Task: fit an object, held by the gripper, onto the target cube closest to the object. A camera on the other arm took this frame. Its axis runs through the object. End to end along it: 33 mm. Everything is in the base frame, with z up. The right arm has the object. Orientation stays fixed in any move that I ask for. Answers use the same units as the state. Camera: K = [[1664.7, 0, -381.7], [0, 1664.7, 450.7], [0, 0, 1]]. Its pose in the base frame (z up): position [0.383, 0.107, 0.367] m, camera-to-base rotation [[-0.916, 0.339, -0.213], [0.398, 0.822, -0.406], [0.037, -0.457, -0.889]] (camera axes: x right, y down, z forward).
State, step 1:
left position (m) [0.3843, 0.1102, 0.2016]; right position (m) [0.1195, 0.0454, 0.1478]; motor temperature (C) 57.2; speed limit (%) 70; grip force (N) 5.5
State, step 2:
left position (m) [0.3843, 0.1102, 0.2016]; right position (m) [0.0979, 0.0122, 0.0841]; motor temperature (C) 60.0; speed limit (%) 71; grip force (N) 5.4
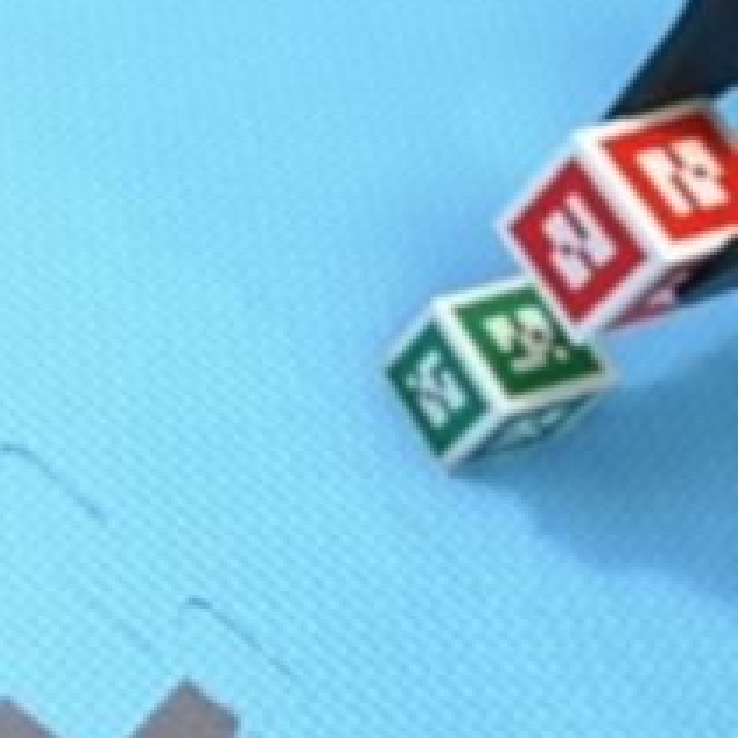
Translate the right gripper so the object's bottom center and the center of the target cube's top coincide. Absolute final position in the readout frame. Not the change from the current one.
[0.0902, 0.0104, 0.0457]

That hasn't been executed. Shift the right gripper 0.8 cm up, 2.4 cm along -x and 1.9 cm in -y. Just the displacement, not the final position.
[-0.0240, -0.0190, 0.0080]
